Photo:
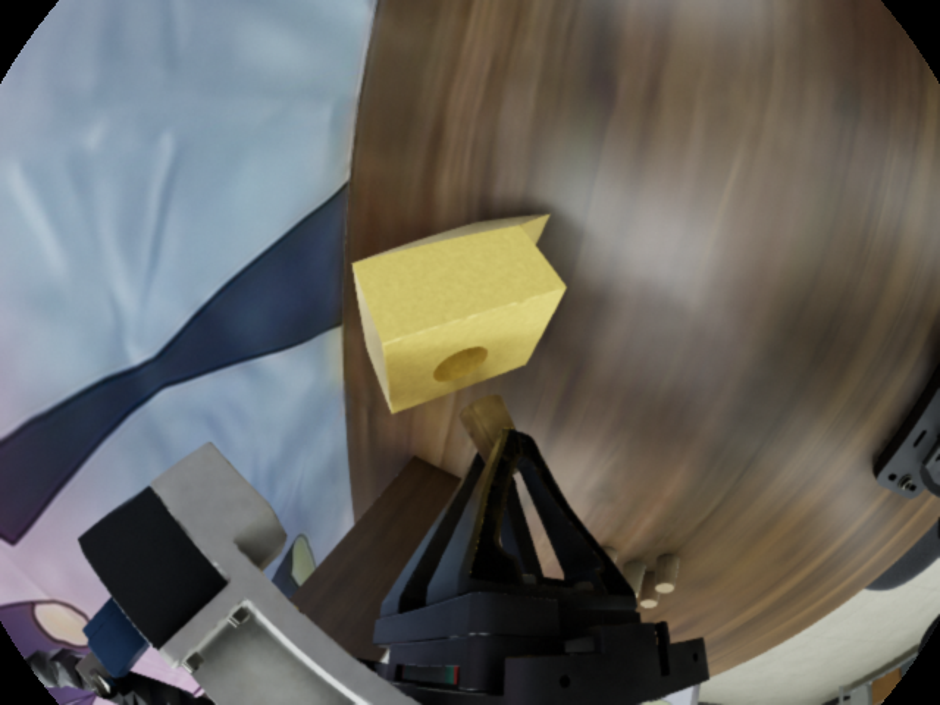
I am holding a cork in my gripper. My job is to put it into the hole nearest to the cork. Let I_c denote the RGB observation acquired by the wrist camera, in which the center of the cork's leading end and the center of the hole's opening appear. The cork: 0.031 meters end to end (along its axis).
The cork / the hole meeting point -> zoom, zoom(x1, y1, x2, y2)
zoom(390, 330, 550, 490)
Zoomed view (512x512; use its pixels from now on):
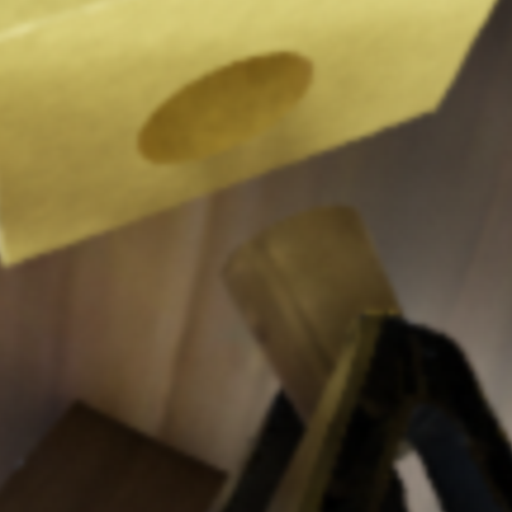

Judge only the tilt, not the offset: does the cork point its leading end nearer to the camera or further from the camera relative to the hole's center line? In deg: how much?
5 degrees further

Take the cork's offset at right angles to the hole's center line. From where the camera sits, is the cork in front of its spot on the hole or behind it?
behind

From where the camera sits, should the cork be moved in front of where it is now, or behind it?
in front

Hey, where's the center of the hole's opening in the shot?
(226, 110)

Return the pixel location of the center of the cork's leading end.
(289, 247)

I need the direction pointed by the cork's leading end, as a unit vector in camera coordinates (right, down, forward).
[-0.41, -0.77, 0.48]

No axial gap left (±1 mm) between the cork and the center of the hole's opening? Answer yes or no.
No

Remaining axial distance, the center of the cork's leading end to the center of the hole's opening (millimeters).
13.5 mm

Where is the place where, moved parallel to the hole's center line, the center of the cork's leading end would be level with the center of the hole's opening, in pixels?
(245, 162)

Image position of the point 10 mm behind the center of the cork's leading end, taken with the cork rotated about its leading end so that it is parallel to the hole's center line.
(322, 313)
